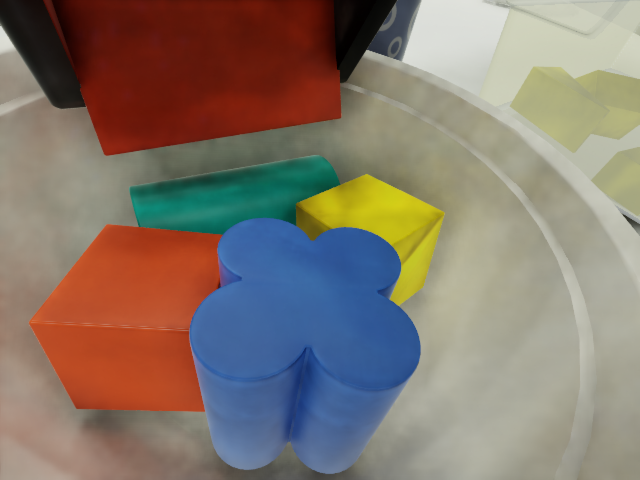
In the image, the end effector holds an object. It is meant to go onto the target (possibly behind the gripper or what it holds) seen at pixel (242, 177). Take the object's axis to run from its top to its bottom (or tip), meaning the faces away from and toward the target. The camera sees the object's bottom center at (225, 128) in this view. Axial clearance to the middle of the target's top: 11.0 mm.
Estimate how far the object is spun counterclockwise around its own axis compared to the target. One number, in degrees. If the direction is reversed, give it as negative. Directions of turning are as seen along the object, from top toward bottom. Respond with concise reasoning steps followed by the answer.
Across its bottom, its midline runs from (105, 146) to (317, 114)
Matched to the target, that would run from (105, 146) to (318, 114)
So it's rolled about 0°
Answer: 0
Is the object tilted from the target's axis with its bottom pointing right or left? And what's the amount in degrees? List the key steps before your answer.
Bottom at (225, 128)
20 mm back along its center line: (209, 46)
If it were straight, that would be at (221, 52)
The difference has a component of 13.1 px left
At about 4.28 px/mm, that's 13.1 / 4.28 = 3.1 mm
Its top leans asin(3.1 / 20) = 9° that way, so its bottom points right
Answer: 9° right
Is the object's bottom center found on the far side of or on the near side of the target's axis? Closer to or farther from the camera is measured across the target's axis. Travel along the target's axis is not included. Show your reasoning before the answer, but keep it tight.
Bottom at (225, 128), target at (242, 177)
Gap along the axis ≈ 11.0 mm
Pushed straight on, it lands at (226, 161)
Its miss has a component of 16.3 px to the far side
Scale that way ≈ 2.06 px/mm
Offset = 16.3 / 2.06 = 7.9 mm
Answer: Far side
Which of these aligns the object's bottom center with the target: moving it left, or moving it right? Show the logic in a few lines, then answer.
Bottom at (225, 128), target at (242, 177)
Gap along the axis ≈ 11.0 mm
Pushed straight on, it lands at (226, 161)
Its miss has a component of 15.4 px left
Scale that way ≈ 3.45 px/mm
Offset = 15.4 / 3.45 = 4.5 mm
Answer: Right
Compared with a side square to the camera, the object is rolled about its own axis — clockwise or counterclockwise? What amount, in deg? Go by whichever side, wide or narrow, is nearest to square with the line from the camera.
14° counterclockwise
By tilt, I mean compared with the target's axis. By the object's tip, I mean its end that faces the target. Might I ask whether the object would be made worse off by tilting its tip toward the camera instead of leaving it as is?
Yes
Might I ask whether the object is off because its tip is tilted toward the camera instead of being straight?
Yes
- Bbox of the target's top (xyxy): [129, 154, 334, 209]
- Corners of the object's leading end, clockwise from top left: (106, 138), (297, 111), (342, 118), (104, 157)
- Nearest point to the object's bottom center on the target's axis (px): (242, 145)
